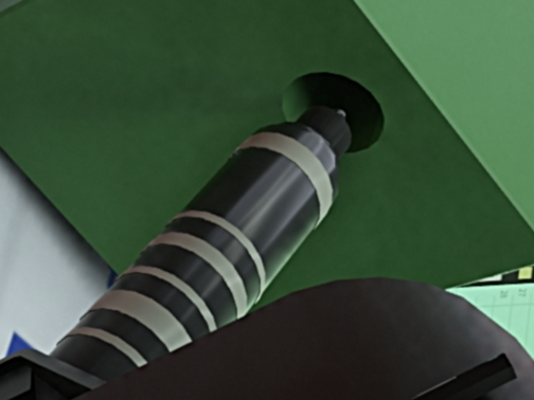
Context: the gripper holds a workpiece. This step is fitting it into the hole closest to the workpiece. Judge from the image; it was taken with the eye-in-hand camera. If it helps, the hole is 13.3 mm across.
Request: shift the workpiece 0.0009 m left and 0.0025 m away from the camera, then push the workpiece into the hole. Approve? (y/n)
No. Tilt the workpiece's tail end 13° right and 2° away from the camera, pivoting on its leading end. Then make that move, and slide it straight in.
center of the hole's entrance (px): (332, 113)
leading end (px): (340, 112)
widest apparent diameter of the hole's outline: 106 px
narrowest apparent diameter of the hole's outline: 76 px
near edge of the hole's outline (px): (347, 76)
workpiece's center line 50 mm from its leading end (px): (117, 373)
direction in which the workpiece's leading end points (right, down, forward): [0.51, -0.44, 0.74]
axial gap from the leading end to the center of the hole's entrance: 0.0019 m
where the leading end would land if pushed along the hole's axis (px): (344, 102)
